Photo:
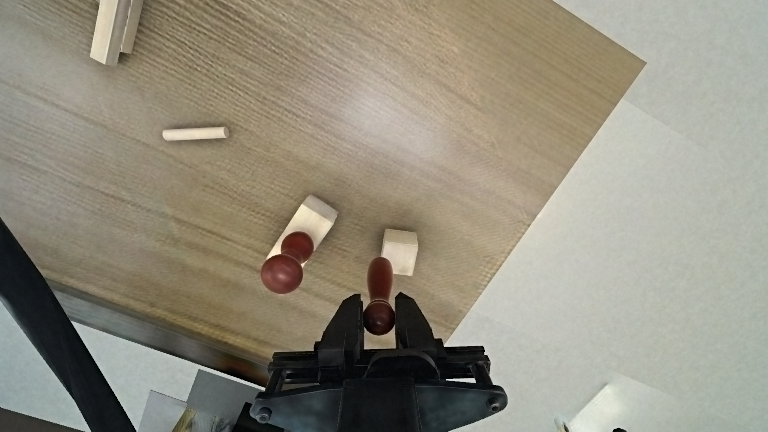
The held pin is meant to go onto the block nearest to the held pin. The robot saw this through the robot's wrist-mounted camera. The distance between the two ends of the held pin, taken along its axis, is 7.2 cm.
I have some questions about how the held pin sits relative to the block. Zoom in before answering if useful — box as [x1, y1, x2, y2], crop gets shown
[310, 180, 470, 340]
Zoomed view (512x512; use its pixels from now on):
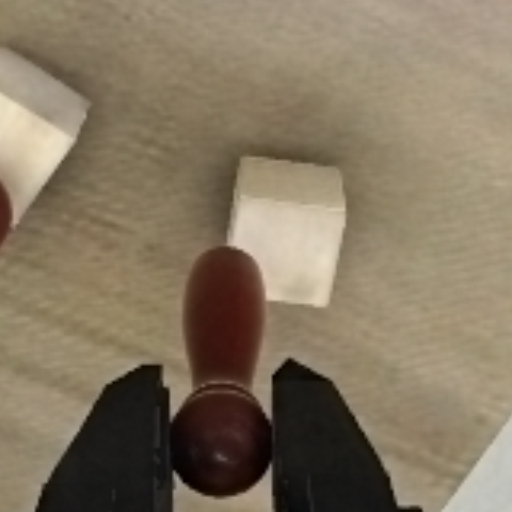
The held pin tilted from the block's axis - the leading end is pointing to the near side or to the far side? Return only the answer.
far side
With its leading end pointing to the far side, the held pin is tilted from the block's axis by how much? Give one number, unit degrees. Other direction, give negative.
3
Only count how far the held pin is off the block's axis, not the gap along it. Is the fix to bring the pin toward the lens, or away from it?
Away from the lens, 7 mm.
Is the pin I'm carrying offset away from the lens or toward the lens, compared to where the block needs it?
It's offset toward the lens.
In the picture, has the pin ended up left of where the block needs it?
Yes
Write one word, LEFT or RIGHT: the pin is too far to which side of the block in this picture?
LEFT
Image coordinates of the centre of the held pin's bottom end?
(224, 279)
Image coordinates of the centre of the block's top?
(284, 254)
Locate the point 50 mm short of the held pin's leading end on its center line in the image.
(221, 399)
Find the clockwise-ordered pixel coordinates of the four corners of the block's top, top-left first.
(238, 197), (348, 211), (328, 309), (223, 296)
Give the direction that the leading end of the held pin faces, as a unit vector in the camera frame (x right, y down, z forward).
[0.00, -0.29, 0.96]
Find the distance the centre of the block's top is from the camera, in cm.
25.9 cm
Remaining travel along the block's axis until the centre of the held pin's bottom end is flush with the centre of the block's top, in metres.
0.023 m
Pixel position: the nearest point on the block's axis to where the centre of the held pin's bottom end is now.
(289, 301)
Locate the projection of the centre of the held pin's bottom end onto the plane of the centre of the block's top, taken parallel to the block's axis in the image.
(225, 234)
